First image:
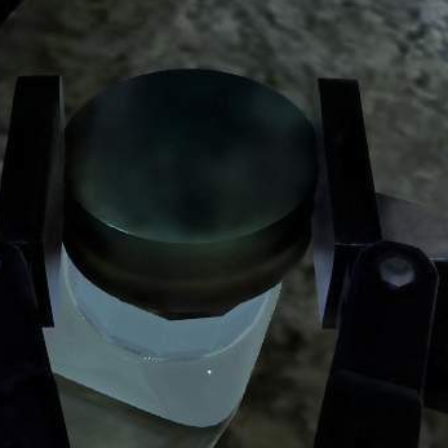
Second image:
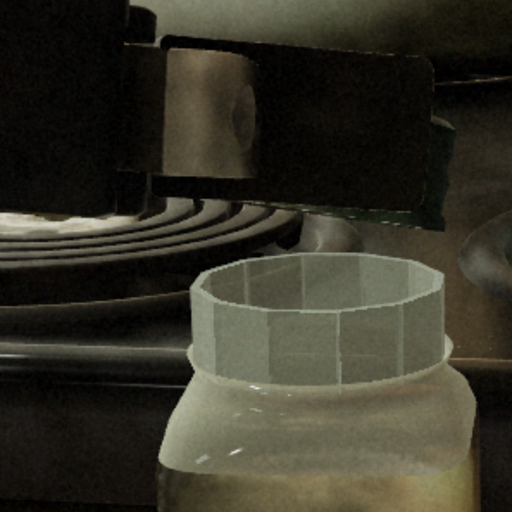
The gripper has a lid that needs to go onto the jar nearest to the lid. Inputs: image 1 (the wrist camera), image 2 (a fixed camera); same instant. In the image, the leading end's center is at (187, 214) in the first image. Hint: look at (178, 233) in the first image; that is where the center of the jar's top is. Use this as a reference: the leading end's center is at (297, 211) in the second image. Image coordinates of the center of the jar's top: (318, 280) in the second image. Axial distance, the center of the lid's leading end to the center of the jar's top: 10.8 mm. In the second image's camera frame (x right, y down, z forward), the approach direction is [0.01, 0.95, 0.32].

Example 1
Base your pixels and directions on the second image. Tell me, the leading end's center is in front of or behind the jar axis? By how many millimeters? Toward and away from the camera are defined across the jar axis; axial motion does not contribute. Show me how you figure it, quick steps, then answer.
The second image: leading end at (297, 211), jar at (318, 280)
The first image: leading end at (187, 214), jar at (178, 233)
Let g be the gap along the axis, d the offset away from the second image's camera, and s the offset to the right in the second image
s ≈ -3.0 mm
In the second image it looks 10.4 mm out along the axis: 0.97 g + 0.24 d = 10.4
In the first image it looks 0.5 mm across the axis (right is positive): -1.0 d - 0.05 s = 0.5
Solving: g = 10.8 mm, d = -0.4 mm
Final answer: In front, 0.4 mm
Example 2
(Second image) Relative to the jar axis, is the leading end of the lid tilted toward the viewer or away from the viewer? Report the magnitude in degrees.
Toward, 12°
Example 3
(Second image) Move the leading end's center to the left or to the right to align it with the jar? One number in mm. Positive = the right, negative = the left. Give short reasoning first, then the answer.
Leading end at (297, 211), jar at (318, 280)
Gap along the axis ≈ 10.8 mm
Pushed straight on, it lands at (299, 281)
Its miss has a component of 19.6 px to the left
Scale that way ≈ 6.54 px/mm
Offset = 19.6 / 6.54 = 3.0 mm
Final answer: +3.0
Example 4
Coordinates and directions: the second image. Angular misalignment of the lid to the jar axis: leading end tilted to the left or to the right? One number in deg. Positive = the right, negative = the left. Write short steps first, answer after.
Leading end at (297, 211)
10 mm back along its center line: (306, 145)
If it were straight, that would be at (295, 145)
The difference has a component of 11.1 px to the right
At about 6.68 px/mm, that's 11.1 / 6.68 = 1.7 mm
Its back end leans asin(1.7 / 10) = 10° that way, so its leading end points to the left
Final answer: -10
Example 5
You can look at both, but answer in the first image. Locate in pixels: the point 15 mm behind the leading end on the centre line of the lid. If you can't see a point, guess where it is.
(188, 149)
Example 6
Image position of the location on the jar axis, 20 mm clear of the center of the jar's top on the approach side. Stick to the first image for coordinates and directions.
(198, 169)
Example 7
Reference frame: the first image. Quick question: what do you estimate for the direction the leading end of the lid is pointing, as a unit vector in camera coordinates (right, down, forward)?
[-0.02, 0.76, 0.64]
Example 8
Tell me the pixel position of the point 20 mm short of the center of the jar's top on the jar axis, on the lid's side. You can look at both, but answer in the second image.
(315, 149)
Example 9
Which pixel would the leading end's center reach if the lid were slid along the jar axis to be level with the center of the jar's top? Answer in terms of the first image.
(176, 246)
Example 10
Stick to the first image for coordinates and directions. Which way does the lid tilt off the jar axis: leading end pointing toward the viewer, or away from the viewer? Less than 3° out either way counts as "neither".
Toward
